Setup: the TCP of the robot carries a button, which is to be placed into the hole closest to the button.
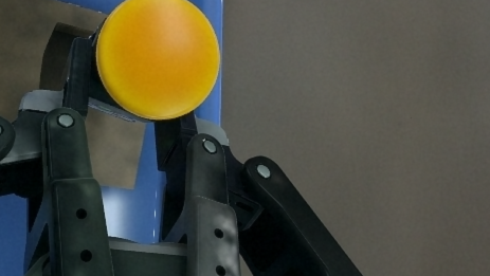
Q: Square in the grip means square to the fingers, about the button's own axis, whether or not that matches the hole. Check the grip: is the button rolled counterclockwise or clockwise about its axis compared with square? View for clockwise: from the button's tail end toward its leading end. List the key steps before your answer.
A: Across its leading end, its midline runs from (73, 65) to (144, 93)
Square in the fingers, that would run from (71, 72) to (145, 87)
So it's rolled about 10° clockwise
=> Clockwise
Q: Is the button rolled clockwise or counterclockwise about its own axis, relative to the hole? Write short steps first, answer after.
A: Across its leading end, its midline runs from (73, 65) to (144, 93)
Matched to the hole, that would run from (71, 71) to (145, 87)
So it's rolled about 10° clockwise
=> Clockwise
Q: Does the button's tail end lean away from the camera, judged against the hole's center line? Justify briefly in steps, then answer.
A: Leading end at (109, 79)
50 mm back along its center line: (138, 64)
If it were straight, that would be at (154, 76)
The difference has a component of 13.2 px towards the camera
At about 2.65 px/mm, that's 13.2 / 2.65 = 5.0 mm
Its tail end leans asin(5.0 / 50) = 6° that way, so its leading end points away from the camera
=> No
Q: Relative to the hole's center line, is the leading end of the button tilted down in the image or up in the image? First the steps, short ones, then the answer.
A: Leading end at (109, 79)
50 mm back along its center line: (138, 64)
If it were straight, that would be at (154, 76)
The difference has a component of 14.1 px up in the image
At about 2.91 px/mm, that's 14.1 / 2.91 = 4.8 mm
Its tail end leans asin(4.8 / 50) = 6° that way, so its leading end points down in the image
=> Down
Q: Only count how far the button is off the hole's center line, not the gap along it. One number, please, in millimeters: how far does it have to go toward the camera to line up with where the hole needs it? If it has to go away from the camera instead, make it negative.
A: +3.9 mm
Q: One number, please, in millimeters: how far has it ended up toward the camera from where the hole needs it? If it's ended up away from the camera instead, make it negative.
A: -3.9 mm
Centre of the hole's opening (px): (83, 63)
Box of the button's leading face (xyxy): [60, 36, 154, 123]
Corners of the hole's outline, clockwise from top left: (52, 20), (127, 40), (113, 105), (34, 89)
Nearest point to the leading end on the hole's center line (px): (98, 60)
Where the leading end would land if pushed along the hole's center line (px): (92, 80)
